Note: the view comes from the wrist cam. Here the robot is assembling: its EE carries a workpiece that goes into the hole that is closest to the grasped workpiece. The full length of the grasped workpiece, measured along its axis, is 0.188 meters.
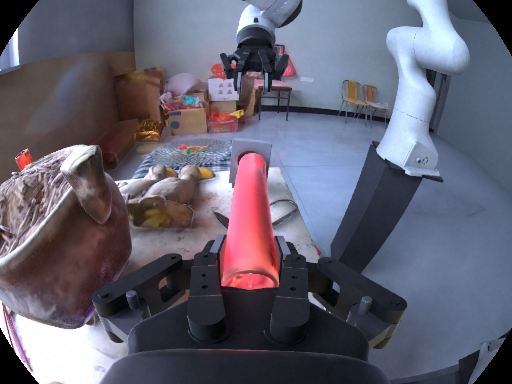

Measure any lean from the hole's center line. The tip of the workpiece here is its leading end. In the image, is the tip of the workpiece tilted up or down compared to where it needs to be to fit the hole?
up
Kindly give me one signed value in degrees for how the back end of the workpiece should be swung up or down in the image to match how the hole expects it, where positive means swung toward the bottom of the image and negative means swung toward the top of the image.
-10.9°
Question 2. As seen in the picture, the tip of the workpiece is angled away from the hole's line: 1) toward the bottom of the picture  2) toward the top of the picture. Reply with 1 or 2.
2
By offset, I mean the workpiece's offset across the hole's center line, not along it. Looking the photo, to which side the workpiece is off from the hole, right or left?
Right
